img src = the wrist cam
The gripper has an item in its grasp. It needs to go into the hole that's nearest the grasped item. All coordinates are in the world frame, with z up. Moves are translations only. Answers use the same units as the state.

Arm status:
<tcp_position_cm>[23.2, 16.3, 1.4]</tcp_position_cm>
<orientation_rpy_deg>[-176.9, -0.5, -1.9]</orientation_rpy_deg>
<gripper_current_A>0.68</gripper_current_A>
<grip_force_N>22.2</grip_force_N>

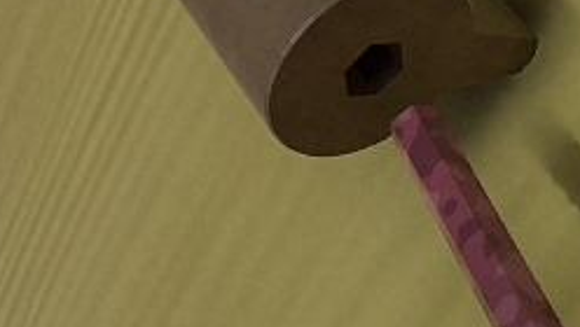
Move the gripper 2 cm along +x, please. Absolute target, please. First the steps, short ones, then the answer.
Now at [23.2, 16.3, 1.4]
Move by [2.0, 0.0, 0.0]
x: 23.2 + 2.0 = 25.2
y: 16.3 + 0.0 = 16.3
z: 1.4 + 0.0 = 1.4
=> [25.2, 16.3, 1.4]
